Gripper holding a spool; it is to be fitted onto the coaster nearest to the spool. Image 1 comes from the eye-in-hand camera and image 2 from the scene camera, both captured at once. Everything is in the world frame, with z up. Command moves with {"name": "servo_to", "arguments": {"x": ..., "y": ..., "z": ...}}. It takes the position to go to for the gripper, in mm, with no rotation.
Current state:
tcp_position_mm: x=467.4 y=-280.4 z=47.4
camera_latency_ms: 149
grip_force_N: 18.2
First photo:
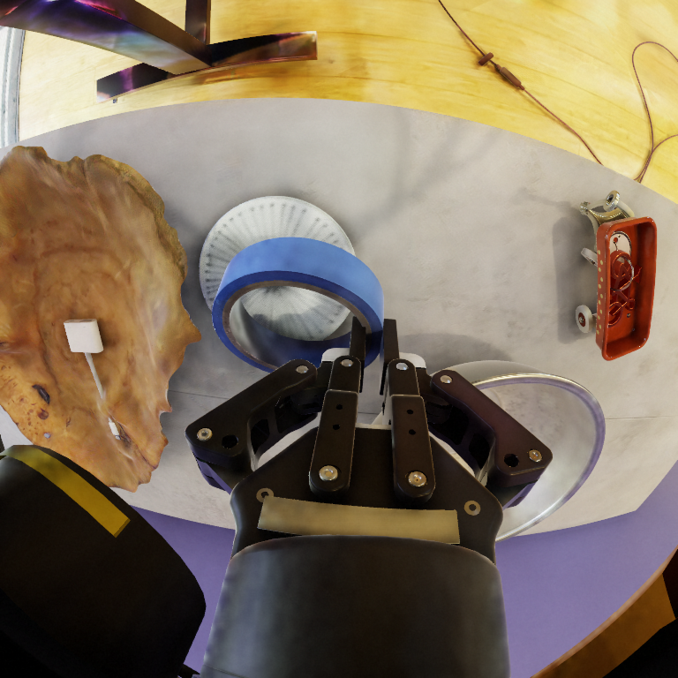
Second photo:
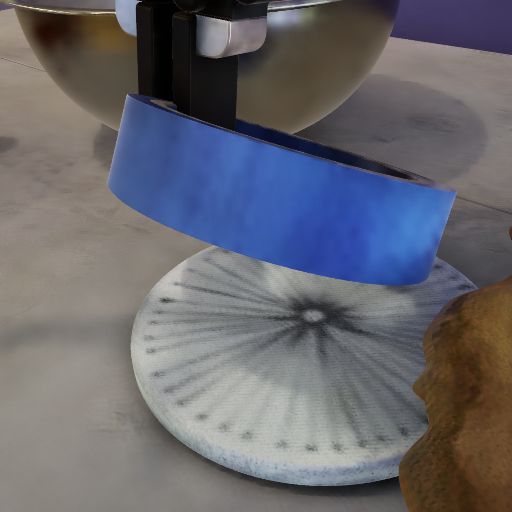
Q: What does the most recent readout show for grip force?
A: 18.2 N

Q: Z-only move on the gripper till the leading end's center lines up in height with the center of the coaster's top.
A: {"name": "servo_to", "arguments": {"x": 467.4, "y": -280.4, "z": 25.6}}

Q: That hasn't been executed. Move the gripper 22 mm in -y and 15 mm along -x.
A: {"name": "servo_to", "arguments": {"x": 452.4, "y": -302.4, "z": 47.4}}
